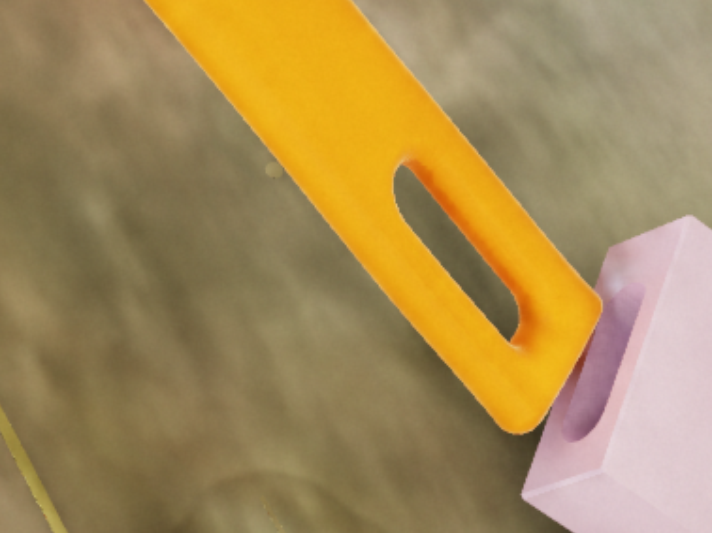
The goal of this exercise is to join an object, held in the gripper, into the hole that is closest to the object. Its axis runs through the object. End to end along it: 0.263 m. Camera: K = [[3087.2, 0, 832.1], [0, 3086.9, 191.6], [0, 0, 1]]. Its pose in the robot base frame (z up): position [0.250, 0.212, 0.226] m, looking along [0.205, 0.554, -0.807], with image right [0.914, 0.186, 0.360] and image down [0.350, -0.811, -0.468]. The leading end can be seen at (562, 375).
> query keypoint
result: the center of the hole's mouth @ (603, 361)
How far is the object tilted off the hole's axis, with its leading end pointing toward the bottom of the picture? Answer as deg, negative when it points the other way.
+14
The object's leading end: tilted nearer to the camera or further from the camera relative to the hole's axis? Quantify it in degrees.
3° further
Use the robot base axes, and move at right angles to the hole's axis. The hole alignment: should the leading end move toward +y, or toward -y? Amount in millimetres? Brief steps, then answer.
Move toward the bottom of the picture ≈ -4.0 mm, along [-0.25, -0.82, -0.51]
Move further from the camera ≈ -1.4 mm, along [-0.29, 0.57, -0.77]
y: -4.0 × -0.82 + -1.4 × 0.57 = 2.5 mm
Final answer: 2.5 mm +y
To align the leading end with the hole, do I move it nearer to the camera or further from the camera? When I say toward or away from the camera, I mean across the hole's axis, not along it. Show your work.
Leading end at (562, 375), hole at (603, 361)
Gap along the axis ≈ 2.7 mm
Pushed straight in, it lands at (579, 386)
Its miss has a component of 5.2 px further from the camera
Scale that way ≈ 3.86 px/mm
Offset = 5.2 / 3.86 = 1.3 mm
Final answer: nearer
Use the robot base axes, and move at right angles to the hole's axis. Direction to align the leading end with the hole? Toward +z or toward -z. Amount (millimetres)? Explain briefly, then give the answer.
Move toward the bottom of the picture ≈ -4.0 mm, along [-0.25, -0.82, -0.51]
Move further from the camera ≈ -1.4 mm, along [-0.29, 0.57, -0.77]
z: -4.0 × -0.51 + -1.4 × -0.77 = 3.1 mm
Final answer: 3.1 mm +z
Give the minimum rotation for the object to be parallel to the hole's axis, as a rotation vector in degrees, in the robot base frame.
[3, -11, 9]
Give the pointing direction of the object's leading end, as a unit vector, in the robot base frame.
[0.82, -0.21, -0.54]
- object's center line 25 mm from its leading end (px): (436, 222)
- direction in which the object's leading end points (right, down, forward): [0.51, 0.71, 0.48]
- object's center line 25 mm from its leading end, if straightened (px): (395, 259)
